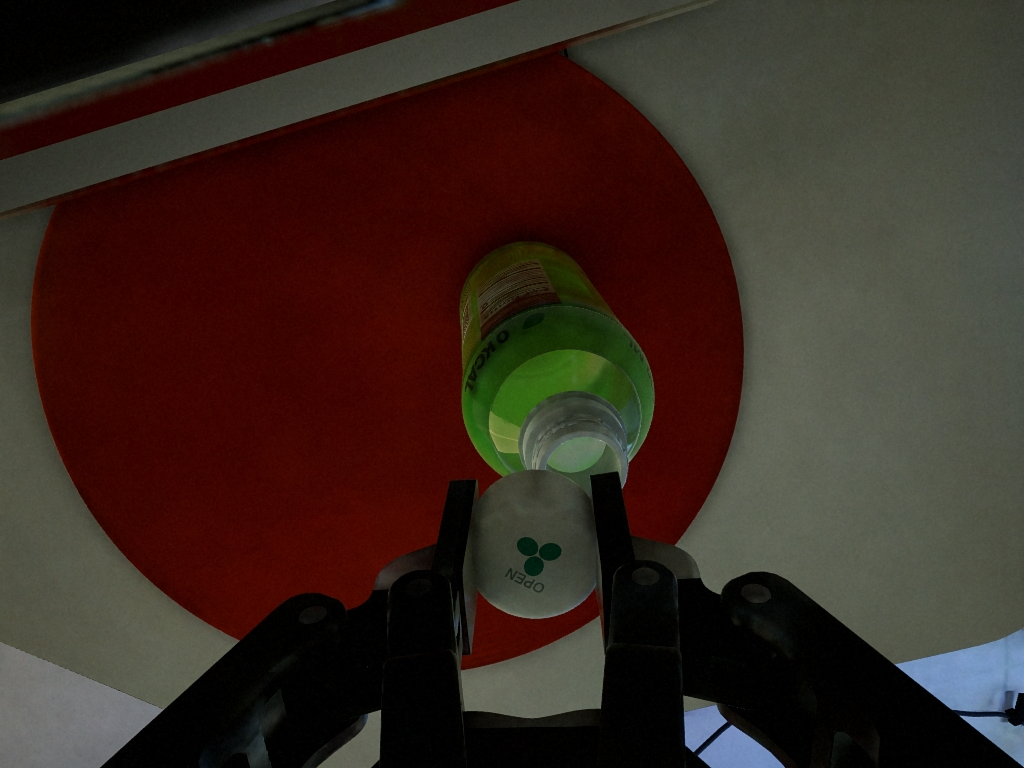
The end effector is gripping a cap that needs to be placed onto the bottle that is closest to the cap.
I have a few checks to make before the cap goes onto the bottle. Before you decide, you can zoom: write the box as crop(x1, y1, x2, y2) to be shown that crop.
crop(330, 230, 720, 620)
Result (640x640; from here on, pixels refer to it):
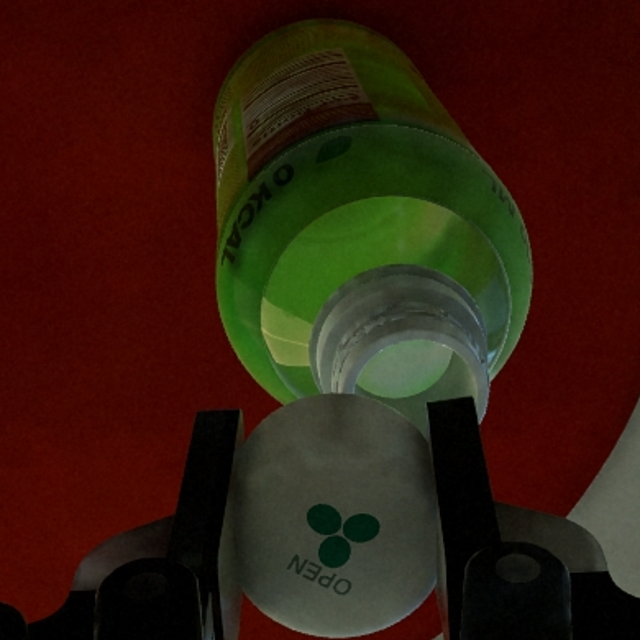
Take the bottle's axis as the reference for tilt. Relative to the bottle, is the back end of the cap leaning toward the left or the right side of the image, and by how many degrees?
Toward the left side, 5 degrees
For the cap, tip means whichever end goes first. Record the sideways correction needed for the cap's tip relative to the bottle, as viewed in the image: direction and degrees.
Left, 5°
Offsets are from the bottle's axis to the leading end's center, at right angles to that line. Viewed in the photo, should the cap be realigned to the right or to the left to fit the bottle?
Right
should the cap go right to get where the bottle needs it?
yes
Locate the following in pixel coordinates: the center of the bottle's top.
(415, 398)
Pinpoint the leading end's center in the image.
(336, 483)
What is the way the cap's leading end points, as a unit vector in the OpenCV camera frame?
[0.02, -0.31, 0.95]
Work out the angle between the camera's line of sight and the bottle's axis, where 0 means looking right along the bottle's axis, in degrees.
27°
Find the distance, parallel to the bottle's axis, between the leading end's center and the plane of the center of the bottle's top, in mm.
28 mm
